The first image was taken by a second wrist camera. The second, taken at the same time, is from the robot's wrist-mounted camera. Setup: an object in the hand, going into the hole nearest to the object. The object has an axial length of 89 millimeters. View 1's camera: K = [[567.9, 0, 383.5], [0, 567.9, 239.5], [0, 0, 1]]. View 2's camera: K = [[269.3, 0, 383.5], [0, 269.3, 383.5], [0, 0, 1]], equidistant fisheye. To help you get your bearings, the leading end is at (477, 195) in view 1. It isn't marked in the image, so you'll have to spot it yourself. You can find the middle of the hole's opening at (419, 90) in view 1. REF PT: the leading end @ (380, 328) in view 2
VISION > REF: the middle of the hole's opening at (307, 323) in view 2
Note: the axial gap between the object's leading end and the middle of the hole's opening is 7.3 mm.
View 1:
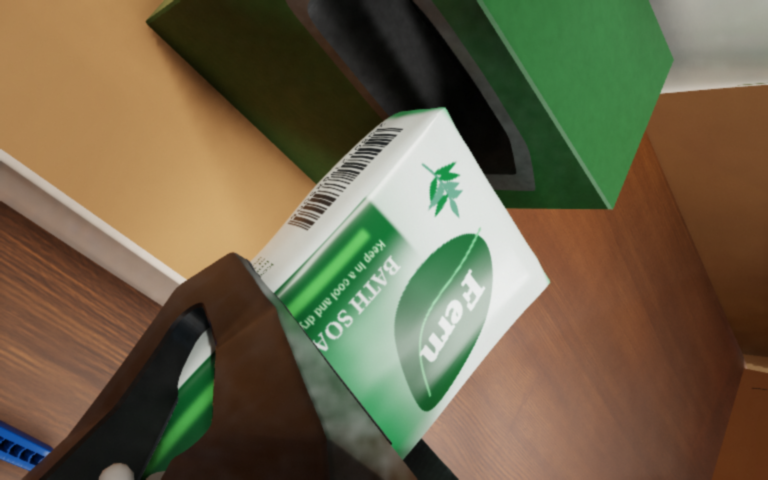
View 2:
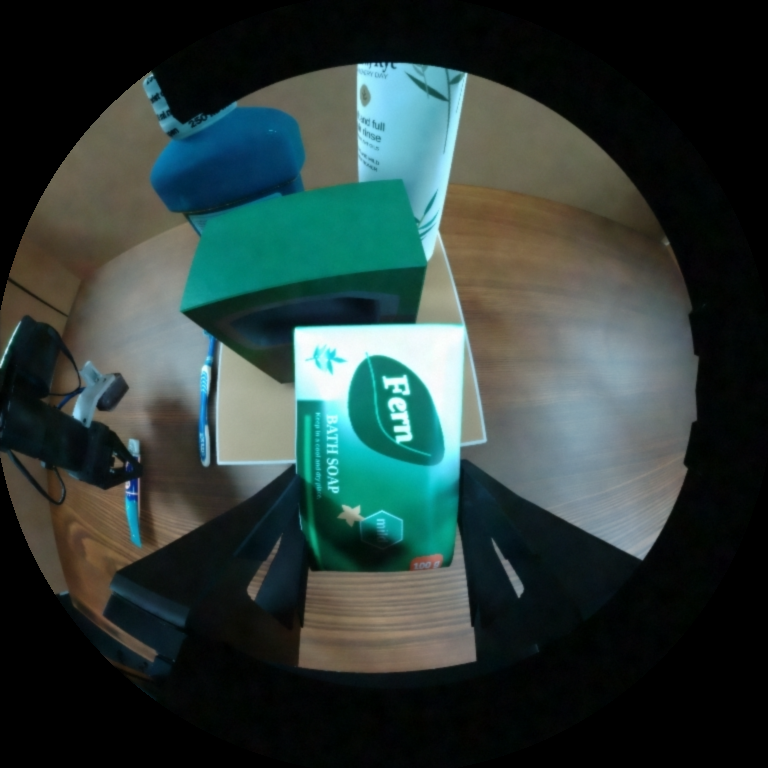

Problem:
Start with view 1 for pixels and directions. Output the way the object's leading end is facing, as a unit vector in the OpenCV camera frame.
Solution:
[0.65, -0.72, 0.23]
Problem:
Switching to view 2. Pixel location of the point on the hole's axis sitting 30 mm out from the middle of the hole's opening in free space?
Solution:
(310, 401)
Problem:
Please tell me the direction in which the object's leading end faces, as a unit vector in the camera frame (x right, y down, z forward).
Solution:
[-0.01, -1.00, 0.03]
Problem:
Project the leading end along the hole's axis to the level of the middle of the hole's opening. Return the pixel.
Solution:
(378, 310)
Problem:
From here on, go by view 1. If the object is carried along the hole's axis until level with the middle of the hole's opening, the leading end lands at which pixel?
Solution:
(490, 171)
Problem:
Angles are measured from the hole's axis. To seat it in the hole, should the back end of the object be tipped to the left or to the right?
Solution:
right
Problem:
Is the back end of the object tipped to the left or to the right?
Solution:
left
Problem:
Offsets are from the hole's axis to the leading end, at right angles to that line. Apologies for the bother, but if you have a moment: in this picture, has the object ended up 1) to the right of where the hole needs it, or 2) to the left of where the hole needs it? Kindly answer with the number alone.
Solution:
1
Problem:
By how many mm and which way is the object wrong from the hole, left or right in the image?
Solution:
22.6 mm right
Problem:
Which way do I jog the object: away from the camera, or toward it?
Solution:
toward
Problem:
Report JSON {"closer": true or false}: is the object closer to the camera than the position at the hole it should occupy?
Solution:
{"closer": false}
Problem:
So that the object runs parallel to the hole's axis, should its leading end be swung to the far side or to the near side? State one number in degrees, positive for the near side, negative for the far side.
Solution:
-6
